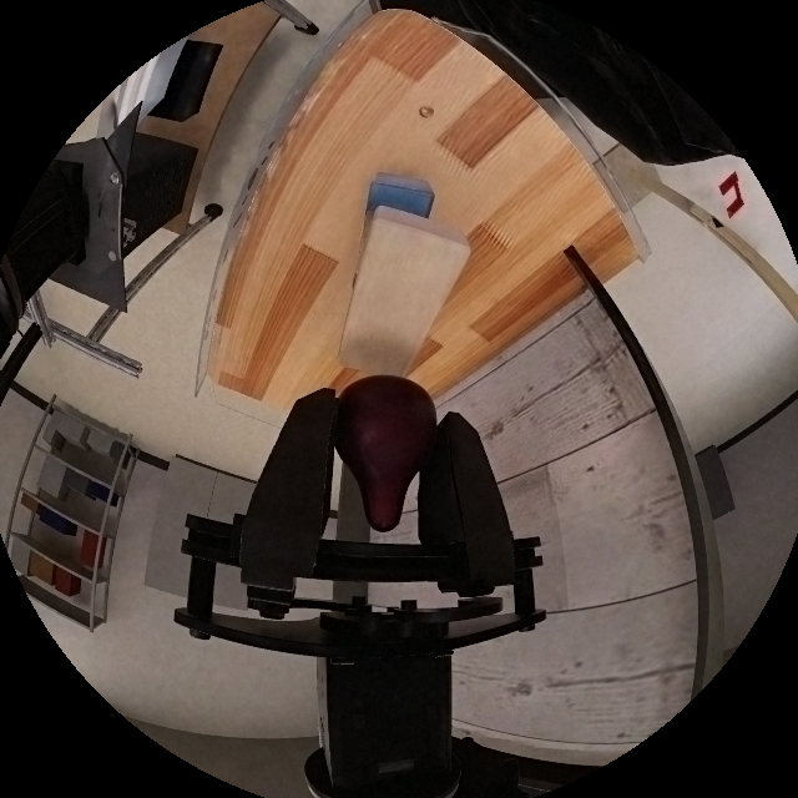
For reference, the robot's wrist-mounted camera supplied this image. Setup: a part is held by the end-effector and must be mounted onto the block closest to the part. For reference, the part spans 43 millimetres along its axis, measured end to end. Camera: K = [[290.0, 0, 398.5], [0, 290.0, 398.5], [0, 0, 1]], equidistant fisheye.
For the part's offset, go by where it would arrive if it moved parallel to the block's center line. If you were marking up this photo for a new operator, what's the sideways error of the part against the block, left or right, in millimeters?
Left, 1.4 mm

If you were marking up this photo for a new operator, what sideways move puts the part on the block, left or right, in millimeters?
Right, 1.4 mm

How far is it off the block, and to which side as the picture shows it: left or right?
1.4 mm to the left

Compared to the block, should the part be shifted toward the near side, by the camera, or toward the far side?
Toward the near side, 17.6 mm.
